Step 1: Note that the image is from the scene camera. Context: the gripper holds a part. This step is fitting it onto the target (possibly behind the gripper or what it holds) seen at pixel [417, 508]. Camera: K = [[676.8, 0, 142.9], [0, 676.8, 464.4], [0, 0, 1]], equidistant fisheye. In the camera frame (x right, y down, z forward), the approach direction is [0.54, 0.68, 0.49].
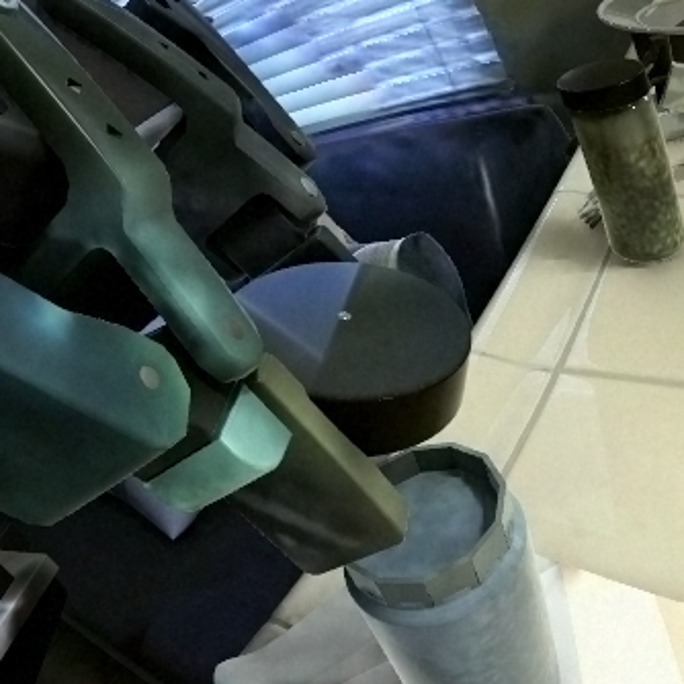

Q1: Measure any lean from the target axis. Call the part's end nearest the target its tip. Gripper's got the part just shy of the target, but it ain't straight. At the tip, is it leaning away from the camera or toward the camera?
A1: Away

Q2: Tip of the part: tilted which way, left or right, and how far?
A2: 23° to the left

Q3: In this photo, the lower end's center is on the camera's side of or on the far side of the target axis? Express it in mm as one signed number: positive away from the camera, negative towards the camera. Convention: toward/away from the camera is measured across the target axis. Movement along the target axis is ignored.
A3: 2.8

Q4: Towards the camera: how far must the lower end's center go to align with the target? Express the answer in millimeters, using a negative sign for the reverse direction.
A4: 2.8
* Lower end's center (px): (342, 375)
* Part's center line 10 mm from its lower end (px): (343, 328)
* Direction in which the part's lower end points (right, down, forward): [0.16, 0.73, 0.67]
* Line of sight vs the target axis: 45 deg
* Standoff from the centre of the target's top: 35.0 mm
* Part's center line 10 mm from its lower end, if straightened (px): (319, 332)
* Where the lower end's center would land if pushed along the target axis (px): (404, 503)
